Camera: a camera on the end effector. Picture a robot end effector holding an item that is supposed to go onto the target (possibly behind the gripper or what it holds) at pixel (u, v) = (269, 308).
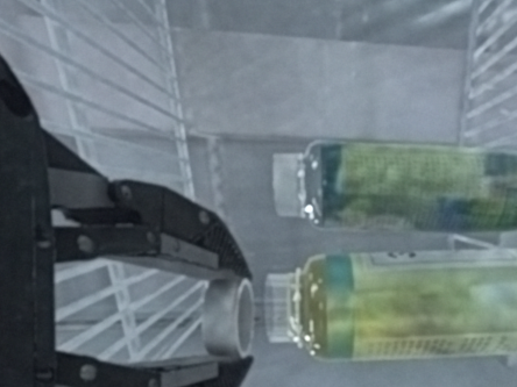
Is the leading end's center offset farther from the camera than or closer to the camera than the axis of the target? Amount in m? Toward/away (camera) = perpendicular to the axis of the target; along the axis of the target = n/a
Can't tell exactly from this view: somewhere between 0.0100 m closer and 0.0070 m farther. A closer look or another angle would help.

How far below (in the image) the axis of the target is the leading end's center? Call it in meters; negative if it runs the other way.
0.0048

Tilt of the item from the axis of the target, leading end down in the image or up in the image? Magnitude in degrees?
Down, 3.4 deg

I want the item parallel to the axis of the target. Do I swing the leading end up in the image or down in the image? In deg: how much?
Up, 3.4 deg

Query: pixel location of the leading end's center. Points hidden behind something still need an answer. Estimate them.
(246, 318)

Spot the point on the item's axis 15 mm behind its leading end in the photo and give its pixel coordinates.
(215, 317)

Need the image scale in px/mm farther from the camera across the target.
0.3

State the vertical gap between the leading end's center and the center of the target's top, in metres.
0.0122 m

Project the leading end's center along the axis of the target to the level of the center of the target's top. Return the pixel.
(270, 317)

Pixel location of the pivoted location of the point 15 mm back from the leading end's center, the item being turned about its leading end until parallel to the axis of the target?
(215, 319)
